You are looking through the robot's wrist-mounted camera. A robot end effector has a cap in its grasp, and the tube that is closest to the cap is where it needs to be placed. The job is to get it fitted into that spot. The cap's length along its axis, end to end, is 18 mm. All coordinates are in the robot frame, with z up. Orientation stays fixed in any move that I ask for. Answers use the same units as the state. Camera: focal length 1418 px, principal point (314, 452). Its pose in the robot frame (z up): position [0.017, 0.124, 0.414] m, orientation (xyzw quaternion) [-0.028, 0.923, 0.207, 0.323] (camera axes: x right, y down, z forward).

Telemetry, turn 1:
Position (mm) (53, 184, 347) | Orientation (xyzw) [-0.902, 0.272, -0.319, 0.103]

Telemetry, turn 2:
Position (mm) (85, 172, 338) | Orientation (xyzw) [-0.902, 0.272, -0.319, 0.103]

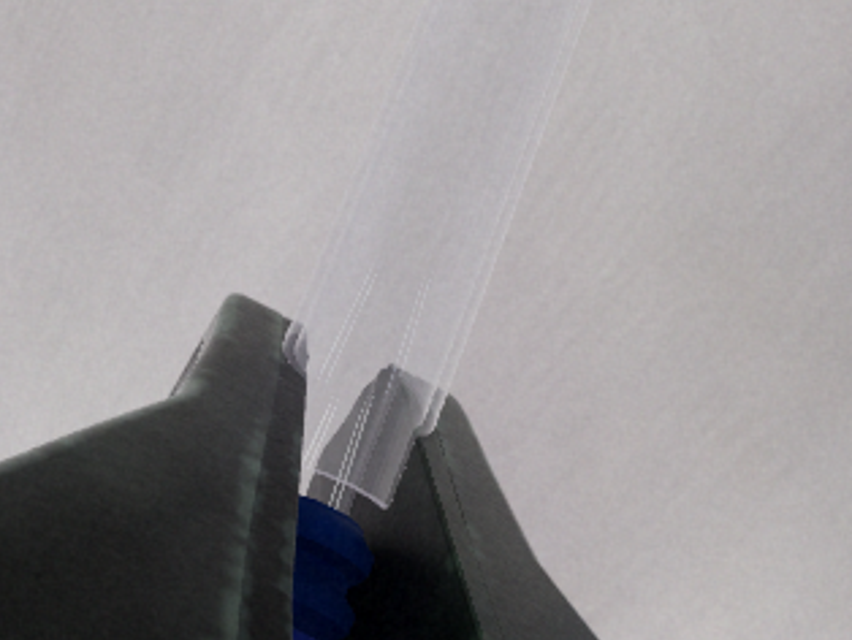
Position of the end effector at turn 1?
(53, 184, 347)
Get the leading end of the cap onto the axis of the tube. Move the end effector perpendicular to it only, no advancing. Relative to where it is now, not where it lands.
(1, 1, -1)
